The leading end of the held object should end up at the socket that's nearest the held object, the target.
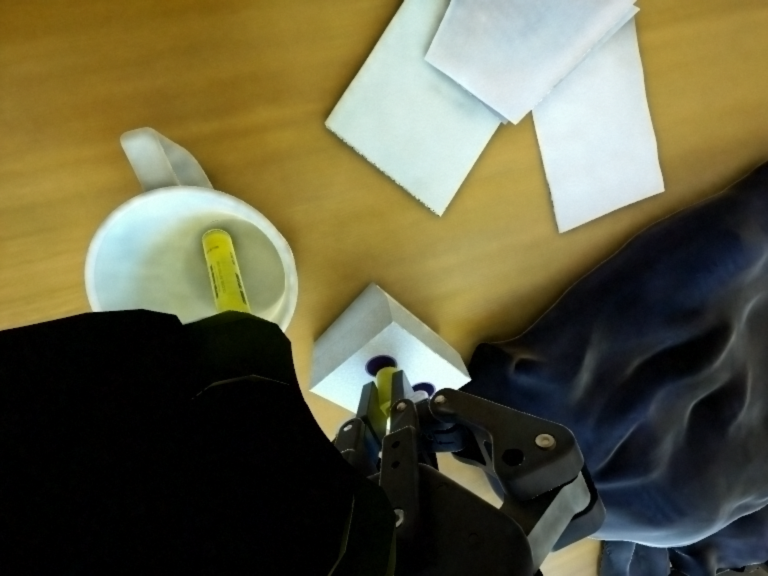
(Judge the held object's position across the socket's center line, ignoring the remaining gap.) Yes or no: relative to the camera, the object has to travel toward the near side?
Yes

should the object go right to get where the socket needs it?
no
